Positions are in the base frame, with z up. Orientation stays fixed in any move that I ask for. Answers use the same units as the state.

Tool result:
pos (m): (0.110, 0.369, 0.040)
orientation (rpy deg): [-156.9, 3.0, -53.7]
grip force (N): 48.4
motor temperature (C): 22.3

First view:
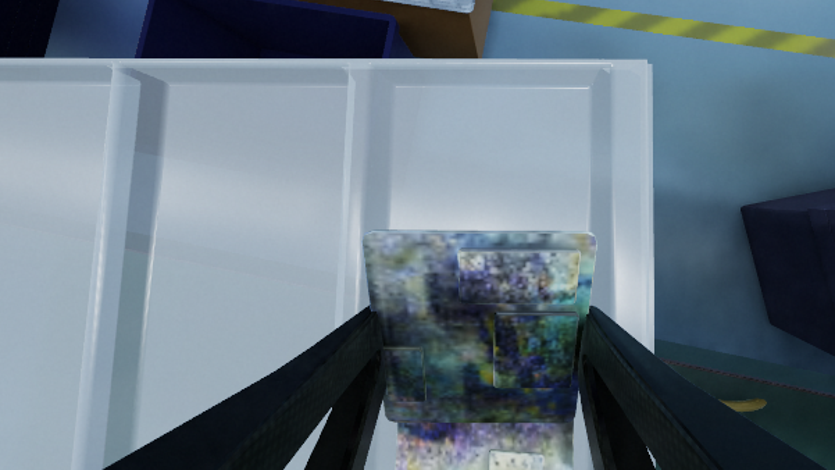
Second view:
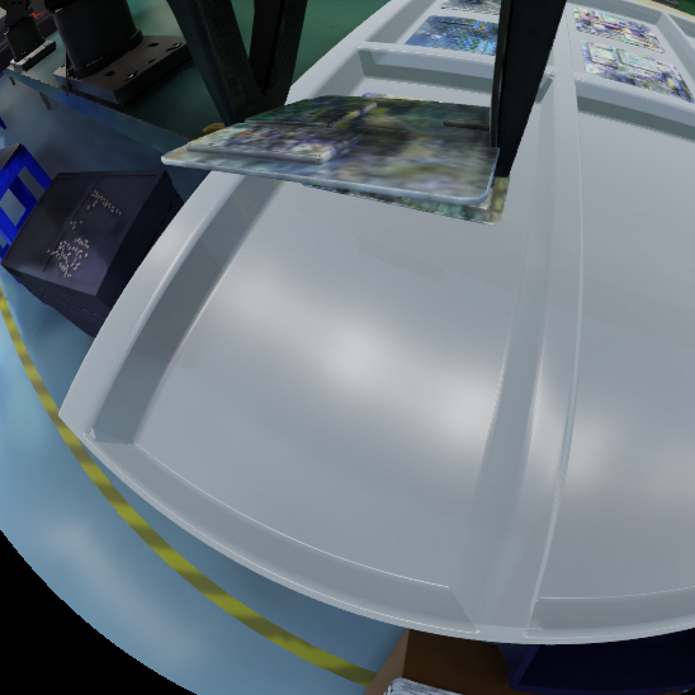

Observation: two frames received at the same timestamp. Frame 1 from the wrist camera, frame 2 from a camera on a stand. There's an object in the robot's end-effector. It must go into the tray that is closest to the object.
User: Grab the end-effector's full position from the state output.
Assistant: (0.110, 0.369, 0.040)
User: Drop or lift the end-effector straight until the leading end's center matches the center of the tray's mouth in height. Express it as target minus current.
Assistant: (0.000, 0.000, -0.021)
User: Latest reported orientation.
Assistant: [-156.9, 3.0, -53.7]
